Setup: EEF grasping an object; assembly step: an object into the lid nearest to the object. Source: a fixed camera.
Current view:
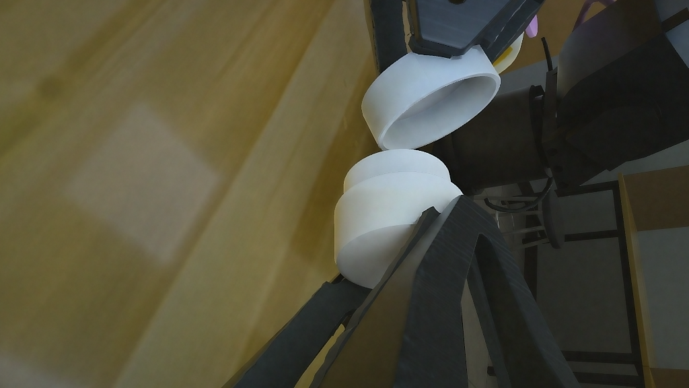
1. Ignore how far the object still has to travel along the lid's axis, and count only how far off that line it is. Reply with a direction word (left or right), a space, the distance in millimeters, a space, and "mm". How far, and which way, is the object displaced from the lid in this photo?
left 17.9 mm
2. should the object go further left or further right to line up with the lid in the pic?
further right
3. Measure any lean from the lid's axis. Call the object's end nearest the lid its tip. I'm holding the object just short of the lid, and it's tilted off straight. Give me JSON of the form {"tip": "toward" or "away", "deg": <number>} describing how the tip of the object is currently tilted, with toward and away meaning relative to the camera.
{"tip": "away", "deg": 26}
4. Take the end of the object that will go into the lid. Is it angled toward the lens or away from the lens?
Away from the lens
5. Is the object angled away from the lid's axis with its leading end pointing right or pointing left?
Right
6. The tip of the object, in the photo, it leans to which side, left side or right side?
right
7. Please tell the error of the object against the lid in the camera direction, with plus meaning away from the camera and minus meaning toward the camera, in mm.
+9.5 mm
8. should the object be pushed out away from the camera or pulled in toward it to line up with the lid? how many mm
pulled in toward the camera, 9.5 mm
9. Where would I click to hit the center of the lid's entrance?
(438, 116)
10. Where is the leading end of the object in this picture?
(396, 185)
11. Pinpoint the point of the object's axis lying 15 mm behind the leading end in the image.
(401, 231)
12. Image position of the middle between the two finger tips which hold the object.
(409, 249)
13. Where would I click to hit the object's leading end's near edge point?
(382, 151)
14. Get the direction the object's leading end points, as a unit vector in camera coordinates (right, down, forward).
[-0.02, -0.80, 0.61]
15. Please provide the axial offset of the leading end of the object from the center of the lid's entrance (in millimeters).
8.1 mm
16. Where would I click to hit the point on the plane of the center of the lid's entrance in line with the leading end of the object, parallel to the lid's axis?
(383, 159)
